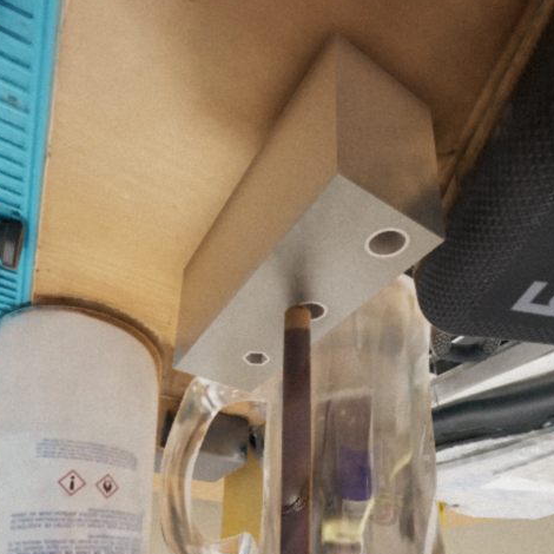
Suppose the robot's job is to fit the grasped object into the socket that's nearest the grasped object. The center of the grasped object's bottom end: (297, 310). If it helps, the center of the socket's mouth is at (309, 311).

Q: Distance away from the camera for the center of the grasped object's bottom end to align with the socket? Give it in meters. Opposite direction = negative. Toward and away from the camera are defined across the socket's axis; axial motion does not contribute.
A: 0.0031
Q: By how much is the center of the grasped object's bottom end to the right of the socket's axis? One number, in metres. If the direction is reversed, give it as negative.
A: -0.0037
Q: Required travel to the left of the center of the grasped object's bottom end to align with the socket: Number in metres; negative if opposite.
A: -0.0037
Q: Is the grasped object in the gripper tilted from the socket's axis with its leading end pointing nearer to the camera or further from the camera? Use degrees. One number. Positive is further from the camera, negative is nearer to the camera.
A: 3
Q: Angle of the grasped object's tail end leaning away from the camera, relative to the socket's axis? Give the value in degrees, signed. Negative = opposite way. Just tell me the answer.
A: -3
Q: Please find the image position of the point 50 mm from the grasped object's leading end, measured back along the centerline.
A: (295, 463)
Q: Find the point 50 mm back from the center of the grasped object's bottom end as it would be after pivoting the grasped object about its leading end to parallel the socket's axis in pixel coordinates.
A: (295, 466)
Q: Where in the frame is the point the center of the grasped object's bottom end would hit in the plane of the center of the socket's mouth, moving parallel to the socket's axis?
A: (297, 305)
